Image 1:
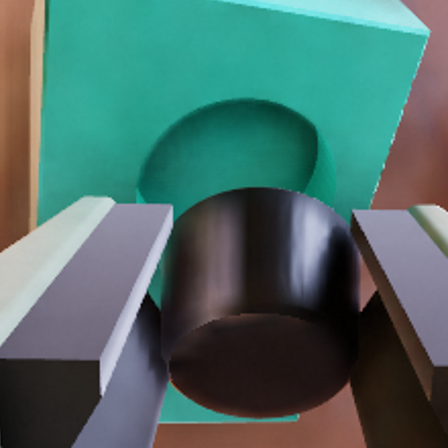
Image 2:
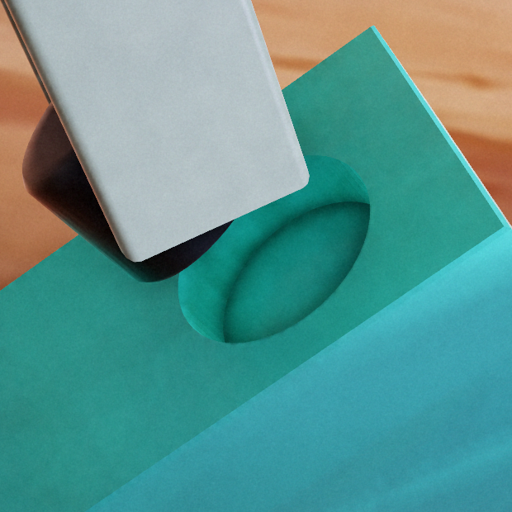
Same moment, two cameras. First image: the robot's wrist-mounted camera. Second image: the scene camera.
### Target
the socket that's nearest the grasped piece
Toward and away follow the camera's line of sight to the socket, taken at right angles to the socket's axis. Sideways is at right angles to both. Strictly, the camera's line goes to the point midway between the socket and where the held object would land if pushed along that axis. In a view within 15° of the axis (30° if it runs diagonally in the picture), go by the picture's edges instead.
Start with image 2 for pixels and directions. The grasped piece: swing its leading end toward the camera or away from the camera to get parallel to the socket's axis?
Away
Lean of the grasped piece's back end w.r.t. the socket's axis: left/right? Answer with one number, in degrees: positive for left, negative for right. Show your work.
Leading end at (198, 191)
10 mm back along its center line: (139, 148)
If it were straight, that would be at (153, 145)
The difference has a component of 12.5 px left
At about 7.87 px/mm, that's 12.5 / 7.87 = 1.6 mm
Its back end leans asin(1.6 / 10) = 9° that way, so its leading end points right
=> 9
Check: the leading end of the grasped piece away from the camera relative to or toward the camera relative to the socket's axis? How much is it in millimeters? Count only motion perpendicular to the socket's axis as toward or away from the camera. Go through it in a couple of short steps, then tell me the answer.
Image 2: leading end at (198, 191), socket at (271, 245)
Image 1: leading end at (261, 261), socket at (238, 193)
Let g be the gap along the axis, d the offset away from image 2's camera, and s the offset to the right in image 2
s ≈ -2.0 mm
In image 2 it looks 11.8 mm out along the axis: 0.77 g + 0.64 d = 11.8
In image 1 it looks -0.1 mm across the axis (right is positive): -0.97 d + 0.23 s = -0.1
Solving: g = 15.6 mm, d = -0.4 mm
=> 0.4 mm toward
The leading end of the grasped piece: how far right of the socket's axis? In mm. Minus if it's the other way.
-2.0
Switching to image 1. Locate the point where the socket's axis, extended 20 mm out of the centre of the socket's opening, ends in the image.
(264, 268)
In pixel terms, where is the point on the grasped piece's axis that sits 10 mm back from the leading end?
(260, 314)
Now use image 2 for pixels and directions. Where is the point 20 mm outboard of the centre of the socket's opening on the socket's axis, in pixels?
(189, 159)
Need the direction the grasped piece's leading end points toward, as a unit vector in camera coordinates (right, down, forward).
[0.67, 0.52, 0.53]
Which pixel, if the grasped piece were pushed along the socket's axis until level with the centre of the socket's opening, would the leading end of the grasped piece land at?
(262, 256)
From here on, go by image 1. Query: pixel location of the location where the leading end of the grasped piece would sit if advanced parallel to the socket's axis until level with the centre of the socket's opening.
(241, 204)
